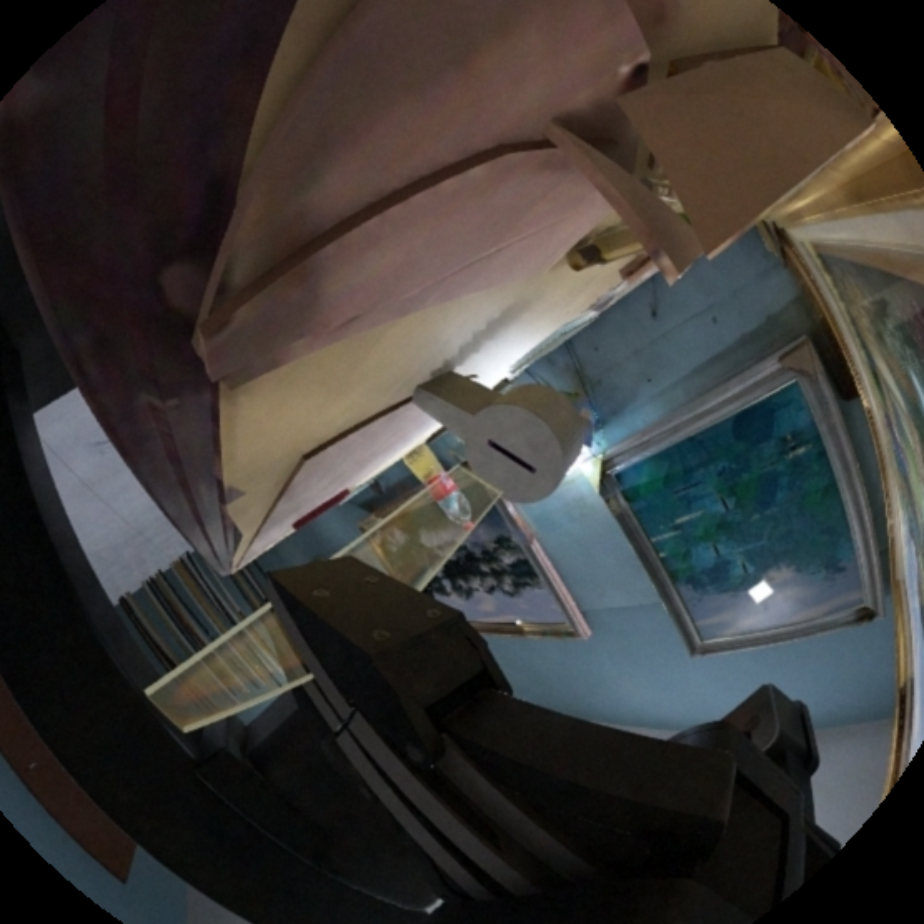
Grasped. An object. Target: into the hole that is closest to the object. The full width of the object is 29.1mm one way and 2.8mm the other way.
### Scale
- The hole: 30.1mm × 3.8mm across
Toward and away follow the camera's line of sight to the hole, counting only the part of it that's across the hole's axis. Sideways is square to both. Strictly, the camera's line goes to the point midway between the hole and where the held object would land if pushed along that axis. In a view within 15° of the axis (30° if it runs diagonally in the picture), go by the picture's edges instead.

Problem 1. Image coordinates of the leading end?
(481, 478)
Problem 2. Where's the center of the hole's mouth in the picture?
(511, 456)
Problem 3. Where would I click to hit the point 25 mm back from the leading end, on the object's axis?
(467, 492)
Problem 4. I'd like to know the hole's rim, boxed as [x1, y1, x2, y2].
[490, 441, 533, 471]
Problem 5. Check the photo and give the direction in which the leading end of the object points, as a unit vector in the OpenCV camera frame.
[0.37, -0.21, 0.91]
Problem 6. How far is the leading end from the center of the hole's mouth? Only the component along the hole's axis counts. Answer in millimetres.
34 mm
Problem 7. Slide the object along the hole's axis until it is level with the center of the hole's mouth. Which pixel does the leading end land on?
(508, 453)
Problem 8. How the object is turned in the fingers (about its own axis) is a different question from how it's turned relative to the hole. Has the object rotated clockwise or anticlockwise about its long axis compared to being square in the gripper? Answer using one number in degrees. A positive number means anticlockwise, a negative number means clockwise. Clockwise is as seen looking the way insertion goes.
0
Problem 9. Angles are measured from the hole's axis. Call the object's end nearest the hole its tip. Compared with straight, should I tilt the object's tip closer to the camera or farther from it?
Closer to the camera.
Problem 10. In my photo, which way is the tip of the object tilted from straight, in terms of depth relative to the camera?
Away from the camera
